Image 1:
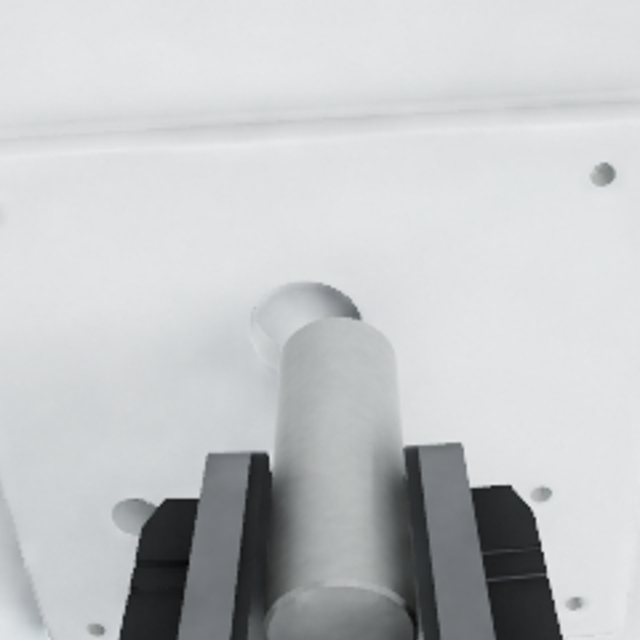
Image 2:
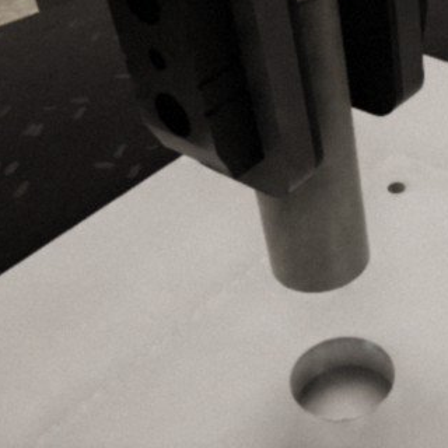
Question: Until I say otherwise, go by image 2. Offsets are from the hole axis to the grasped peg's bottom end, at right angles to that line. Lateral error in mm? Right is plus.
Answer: -1 mm

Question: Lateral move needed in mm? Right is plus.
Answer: 1 mm

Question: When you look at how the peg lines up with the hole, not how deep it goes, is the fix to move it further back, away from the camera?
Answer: No

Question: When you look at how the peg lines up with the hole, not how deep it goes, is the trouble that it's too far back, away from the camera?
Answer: Yes

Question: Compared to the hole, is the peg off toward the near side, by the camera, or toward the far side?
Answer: Toward the far side, 8 mm.
